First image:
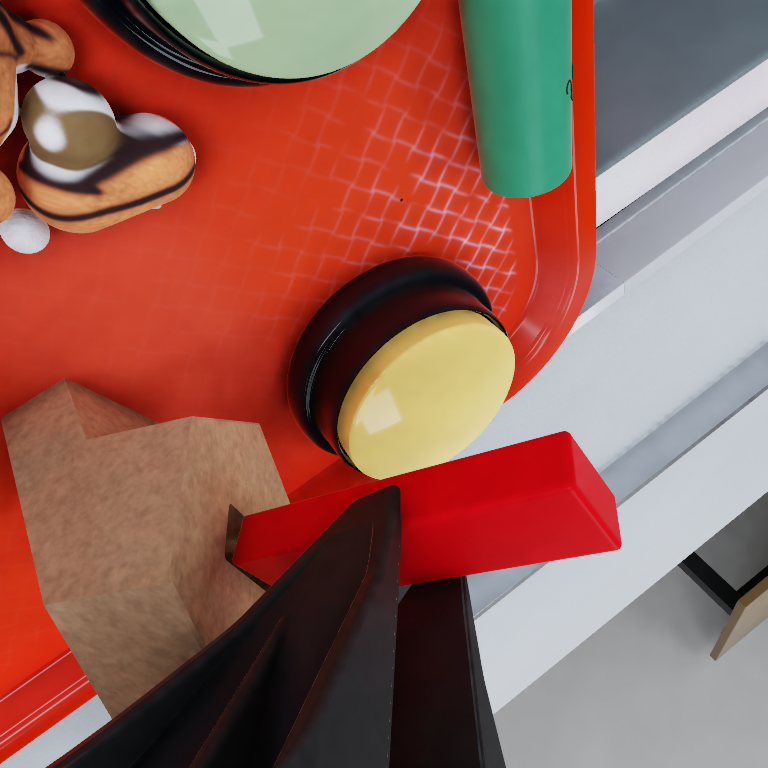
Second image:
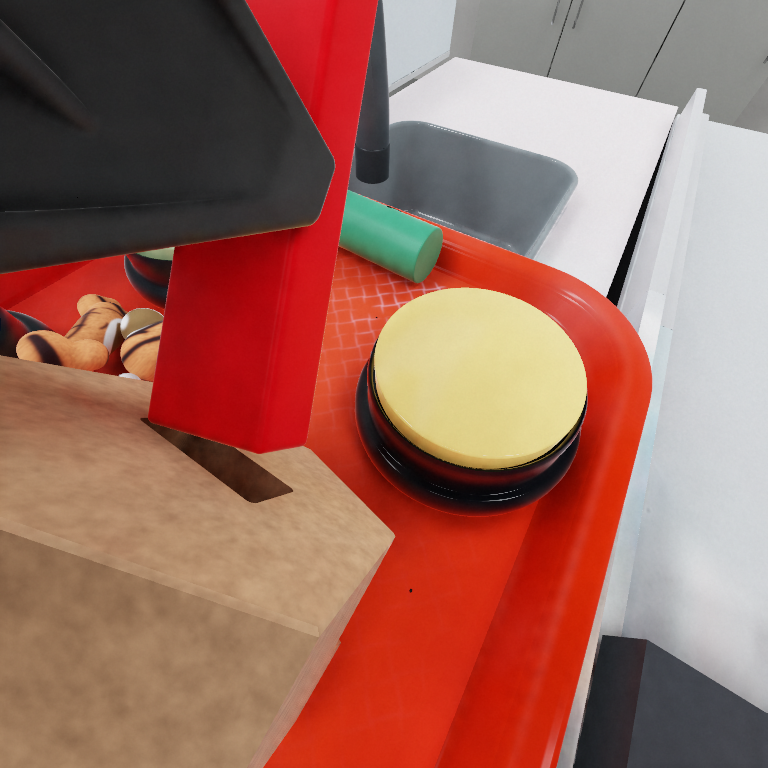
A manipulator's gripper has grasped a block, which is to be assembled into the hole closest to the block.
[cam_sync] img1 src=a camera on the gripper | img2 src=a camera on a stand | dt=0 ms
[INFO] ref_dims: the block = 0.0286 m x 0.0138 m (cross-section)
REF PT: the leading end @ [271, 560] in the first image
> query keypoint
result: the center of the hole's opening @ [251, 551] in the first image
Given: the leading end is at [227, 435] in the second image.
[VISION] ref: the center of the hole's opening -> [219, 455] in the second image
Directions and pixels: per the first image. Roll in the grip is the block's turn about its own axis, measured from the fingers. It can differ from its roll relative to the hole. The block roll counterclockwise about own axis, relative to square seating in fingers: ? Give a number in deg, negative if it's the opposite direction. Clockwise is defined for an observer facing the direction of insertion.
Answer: +10
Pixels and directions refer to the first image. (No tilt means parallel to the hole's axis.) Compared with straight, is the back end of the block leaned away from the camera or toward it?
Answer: Toward the camera
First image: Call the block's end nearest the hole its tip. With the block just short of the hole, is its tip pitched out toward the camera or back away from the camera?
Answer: Back away from the camera
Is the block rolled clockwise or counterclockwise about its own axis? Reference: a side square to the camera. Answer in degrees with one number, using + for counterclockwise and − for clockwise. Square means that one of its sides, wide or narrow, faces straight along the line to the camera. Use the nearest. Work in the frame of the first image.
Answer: -32
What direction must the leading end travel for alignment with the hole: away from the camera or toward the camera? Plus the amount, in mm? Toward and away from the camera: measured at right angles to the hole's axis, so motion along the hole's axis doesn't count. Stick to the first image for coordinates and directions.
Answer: away, 0.2 mm
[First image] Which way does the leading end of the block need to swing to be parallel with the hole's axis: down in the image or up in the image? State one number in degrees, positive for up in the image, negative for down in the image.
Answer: +2
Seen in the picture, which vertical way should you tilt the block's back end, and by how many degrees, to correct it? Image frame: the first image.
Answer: Down, 2°
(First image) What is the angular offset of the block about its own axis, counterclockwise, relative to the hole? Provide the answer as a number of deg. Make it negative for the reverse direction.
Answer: -6
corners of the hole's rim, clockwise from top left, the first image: [229, 502], [274, 545], [272, 596], [224, 558]
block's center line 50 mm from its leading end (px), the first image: [429, 527]
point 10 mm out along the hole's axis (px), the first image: [285, 545]
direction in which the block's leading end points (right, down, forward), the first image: [-0.83, 0.29, 0.48]
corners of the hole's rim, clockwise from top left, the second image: [136, 417], [197, 420], [295, 491], [251, 504]
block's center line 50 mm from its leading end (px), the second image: [268, 179]
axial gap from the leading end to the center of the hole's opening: 5.5 mm
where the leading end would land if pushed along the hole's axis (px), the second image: [213, 460]
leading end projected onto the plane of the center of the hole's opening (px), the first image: [253, 563]
